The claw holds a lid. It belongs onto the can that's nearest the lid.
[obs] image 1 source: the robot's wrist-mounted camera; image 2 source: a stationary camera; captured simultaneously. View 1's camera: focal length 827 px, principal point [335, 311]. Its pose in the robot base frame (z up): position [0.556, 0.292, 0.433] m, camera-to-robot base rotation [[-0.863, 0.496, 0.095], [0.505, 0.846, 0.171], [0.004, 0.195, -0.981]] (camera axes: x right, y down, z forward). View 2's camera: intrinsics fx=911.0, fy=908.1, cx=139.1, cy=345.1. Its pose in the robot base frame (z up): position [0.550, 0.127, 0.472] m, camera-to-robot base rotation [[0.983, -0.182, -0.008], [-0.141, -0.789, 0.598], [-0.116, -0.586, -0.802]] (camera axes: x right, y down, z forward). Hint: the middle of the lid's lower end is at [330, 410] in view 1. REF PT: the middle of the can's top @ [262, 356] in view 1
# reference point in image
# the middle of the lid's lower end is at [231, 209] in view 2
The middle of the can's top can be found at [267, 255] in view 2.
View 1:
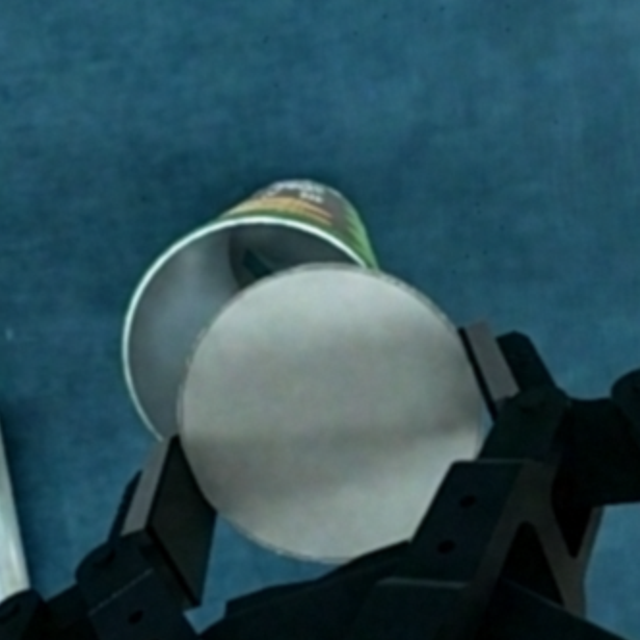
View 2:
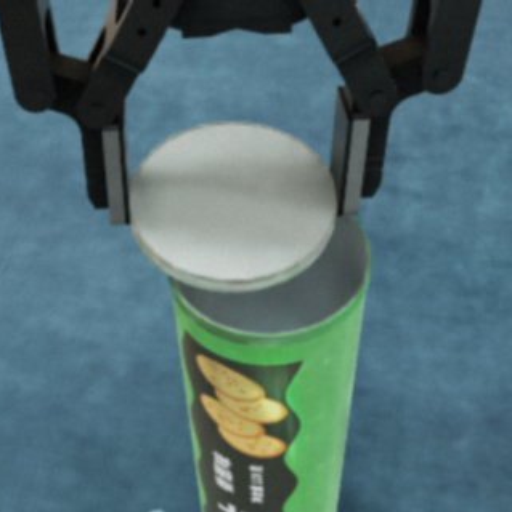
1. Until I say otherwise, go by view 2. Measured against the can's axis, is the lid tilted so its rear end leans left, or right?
right

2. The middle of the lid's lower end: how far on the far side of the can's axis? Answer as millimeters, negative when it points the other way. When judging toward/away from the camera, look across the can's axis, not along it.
16

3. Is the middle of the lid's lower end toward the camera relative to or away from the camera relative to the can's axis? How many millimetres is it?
16 mm away

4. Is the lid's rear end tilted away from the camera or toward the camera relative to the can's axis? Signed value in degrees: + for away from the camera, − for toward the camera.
-5

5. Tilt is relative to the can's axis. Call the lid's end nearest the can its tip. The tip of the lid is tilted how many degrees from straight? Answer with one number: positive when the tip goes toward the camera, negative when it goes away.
-5°

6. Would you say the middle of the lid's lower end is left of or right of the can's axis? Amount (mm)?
12 mm left

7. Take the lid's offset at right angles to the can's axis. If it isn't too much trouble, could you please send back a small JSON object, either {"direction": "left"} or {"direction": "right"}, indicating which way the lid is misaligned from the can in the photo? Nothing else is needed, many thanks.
{"direction": "left"}
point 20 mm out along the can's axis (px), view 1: [254, 379]
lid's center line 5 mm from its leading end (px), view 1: [329, 416]
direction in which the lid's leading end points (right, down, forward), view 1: [0.08, -0.14, 0.99]
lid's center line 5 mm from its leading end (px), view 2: [231, 199]
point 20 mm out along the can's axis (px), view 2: [267, 213]
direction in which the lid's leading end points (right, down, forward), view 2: [0.06, 0.52, 0.85]
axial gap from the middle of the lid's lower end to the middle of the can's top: 6 mm
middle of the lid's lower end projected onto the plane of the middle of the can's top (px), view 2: [232, 221]
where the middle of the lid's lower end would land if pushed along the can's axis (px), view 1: [330, 402]

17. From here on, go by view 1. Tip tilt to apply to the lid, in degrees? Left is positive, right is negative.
+5°

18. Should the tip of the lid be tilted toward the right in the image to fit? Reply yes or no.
no
